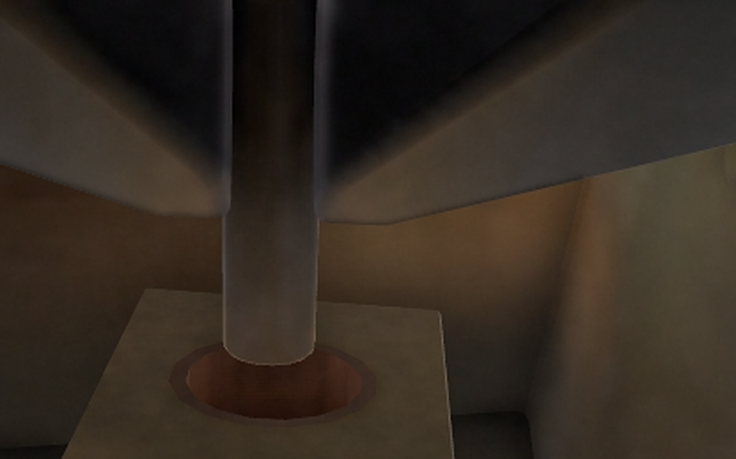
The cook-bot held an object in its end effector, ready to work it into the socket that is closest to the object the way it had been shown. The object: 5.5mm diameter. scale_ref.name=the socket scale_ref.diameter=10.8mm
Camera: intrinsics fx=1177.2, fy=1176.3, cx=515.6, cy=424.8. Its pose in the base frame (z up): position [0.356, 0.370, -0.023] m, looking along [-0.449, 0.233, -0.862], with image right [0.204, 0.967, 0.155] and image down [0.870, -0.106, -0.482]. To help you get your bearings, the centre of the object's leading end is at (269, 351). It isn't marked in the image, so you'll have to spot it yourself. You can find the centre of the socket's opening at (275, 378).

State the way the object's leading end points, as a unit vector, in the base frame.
[0.58, -0.10, -0.81]

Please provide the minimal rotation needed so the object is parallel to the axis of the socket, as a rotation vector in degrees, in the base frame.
[0, 4, 0]

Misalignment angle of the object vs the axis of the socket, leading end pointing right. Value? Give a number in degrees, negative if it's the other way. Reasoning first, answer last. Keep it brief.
Leading end at (269, 351)
20 mm back along its center line: (274, 14)
If it were straight, that would be at (277, 17)
The difference has a component of 3.7 px left
At about 18.74 px/mm, that's 3.7 / 18.74 = 0.2 mm
Its rear end leans asin(0.2 / 20) = 1° that way, so its leading end points right
Answer: +1

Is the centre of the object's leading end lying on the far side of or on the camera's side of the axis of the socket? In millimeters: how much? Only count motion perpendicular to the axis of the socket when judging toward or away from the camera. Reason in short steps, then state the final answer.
Leading end at (269, 351), socket at (275, 378)
Gap along the axis ≈ 2.1 mm
Pushed straight in, it lands at (268, 382)
Its miss has a component of 4.0 px towards the camera
Scale that way ≈ 7.03 px/mm
Offset = 4.0 / 7.03 = 0.6 mm
Answer: camera's side, 0.6 mm

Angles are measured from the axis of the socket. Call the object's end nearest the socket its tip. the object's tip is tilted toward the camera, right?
yes

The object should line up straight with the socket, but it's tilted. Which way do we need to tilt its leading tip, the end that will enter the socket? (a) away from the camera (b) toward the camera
a

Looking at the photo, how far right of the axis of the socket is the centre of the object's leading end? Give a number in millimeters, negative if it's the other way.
-0.4

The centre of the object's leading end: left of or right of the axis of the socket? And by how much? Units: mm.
left, 0.4 mm
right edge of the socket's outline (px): (362, 381)
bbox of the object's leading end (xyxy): [223, 336, 314, 368]
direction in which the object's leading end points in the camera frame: [-0.10, 0.91, 0.41]
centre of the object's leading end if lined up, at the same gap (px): (276, 348)
